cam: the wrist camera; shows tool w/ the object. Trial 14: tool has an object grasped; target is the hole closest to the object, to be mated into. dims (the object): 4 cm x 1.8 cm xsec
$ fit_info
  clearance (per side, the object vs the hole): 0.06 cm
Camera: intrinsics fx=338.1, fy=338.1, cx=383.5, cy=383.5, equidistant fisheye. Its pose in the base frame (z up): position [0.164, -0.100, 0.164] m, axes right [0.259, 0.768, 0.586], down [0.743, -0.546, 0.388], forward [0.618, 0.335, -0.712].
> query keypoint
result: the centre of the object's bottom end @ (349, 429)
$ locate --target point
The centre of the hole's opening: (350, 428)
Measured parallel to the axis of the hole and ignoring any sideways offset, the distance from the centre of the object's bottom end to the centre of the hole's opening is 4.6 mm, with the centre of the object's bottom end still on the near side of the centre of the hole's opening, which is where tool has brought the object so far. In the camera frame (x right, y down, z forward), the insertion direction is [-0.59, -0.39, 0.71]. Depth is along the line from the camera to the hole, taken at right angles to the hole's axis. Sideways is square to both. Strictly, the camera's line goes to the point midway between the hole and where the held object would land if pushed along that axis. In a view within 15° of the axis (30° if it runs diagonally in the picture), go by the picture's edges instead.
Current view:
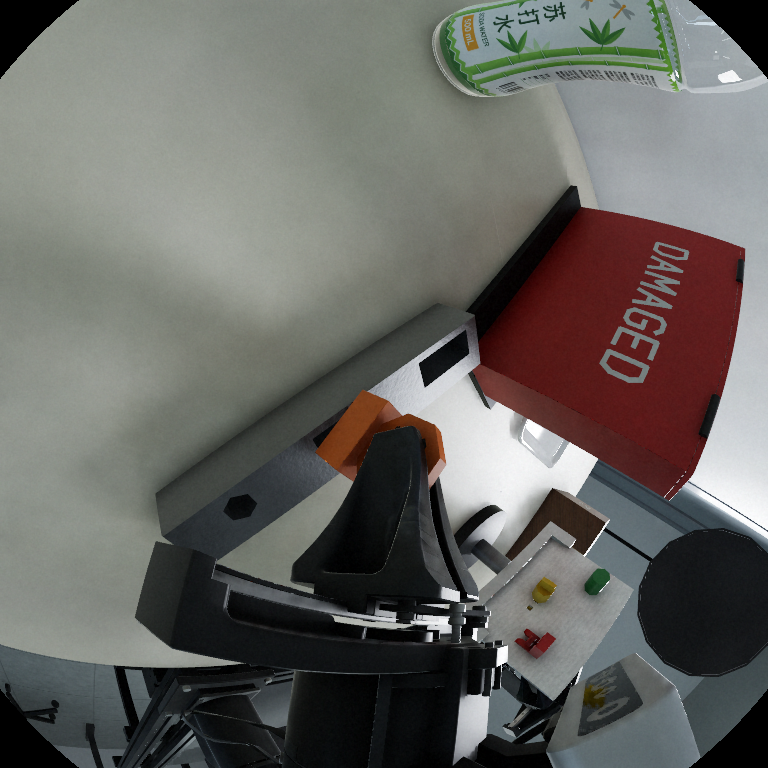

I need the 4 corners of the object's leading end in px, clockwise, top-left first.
(362, 389), (380, 408), (336, 467), (314, 452)
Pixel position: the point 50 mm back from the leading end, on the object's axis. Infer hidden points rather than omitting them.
(416, 469)
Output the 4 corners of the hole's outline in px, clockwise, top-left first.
(312, 439), (375, 394), (384, 418), (326, 461)
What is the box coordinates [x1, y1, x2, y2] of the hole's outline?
[312, 394, 384, 461]
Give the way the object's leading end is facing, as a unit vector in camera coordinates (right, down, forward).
[-0.62, -0.23, 0.75]
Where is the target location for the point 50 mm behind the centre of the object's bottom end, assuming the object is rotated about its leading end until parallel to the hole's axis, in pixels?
(410, 486)
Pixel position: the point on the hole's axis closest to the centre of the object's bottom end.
(354, 432)
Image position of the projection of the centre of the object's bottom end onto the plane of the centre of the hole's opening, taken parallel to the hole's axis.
(344, 425)
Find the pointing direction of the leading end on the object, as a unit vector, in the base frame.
[0.12, -0.10, -0.99]
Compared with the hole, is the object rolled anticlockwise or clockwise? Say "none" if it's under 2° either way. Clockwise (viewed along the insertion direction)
Anticlockwise
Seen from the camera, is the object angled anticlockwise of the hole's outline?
Yes
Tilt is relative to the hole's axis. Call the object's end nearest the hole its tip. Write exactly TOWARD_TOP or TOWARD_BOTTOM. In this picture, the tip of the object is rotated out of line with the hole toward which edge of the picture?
TOWARD_BOTTOM
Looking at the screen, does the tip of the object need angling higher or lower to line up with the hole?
Higher
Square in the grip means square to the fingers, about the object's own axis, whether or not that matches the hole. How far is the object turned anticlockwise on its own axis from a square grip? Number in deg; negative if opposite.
1
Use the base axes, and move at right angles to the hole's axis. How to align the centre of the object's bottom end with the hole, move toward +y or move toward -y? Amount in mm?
+y, 2.0 mm
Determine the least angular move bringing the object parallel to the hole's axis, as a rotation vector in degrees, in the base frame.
[6, 7, 0]
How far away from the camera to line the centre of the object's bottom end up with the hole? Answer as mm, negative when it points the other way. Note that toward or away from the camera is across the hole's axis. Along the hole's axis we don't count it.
4.8
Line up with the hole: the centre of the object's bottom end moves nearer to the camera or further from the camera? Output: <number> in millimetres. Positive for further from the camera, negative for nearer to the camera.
4.8
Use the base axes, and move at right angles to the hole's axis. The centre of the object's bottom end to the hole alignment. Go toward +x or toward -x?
+x
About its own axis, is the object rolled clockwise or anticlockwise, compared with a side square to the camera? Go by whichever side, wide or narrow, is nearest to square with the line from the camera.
Clockwise
